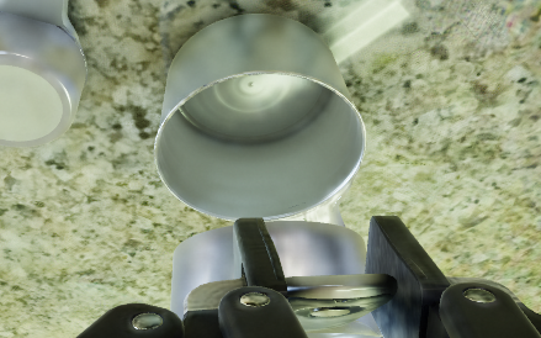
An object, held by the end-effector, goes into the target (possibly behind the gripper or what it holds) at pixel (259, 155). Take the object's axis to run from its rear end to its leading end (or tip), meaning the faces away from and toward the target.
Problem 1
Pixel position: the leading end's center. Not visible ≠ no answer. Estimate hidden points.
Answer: (267, 245)
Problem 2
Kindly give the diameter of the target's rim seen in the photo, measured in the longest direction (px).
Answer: 206
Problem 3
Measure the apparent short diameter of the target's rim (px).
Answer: 144
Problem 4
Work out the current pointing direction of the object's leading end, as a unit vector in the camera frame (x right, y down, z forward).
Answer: [-0.04, -0.93, 0.35]
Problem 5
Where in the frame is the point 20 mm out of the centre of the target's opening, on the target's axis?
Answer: (264, 191)
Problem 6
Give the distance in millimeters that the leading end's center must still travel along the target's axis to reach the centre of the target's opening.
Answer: 53.0 mm
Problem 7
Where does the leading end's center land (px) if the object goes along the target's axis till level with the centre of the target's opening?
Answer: (255, 139)
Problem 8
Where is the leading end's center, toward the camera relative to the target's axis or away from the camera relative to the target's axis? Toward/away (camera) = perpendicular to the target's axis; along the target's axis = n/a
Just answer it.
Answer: Toward
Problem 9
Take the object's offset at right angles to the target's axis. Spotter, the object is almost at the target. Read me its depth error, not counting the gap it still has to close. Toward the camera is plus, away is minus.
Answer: +9.0 mm
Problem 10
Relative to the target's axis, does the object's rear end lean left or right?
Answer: Left
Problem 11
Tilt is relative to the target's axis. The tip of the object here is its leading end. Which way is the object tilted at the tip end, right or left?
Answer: Right
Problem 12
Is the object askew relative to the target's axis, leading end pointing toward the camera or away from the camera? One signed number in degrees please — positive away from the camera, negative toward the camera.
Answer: -23
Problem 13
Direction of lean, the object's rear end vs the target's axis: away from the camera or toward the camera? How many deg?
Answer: 23° away
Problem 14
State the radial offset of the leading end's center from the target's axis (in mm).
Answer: 9.1
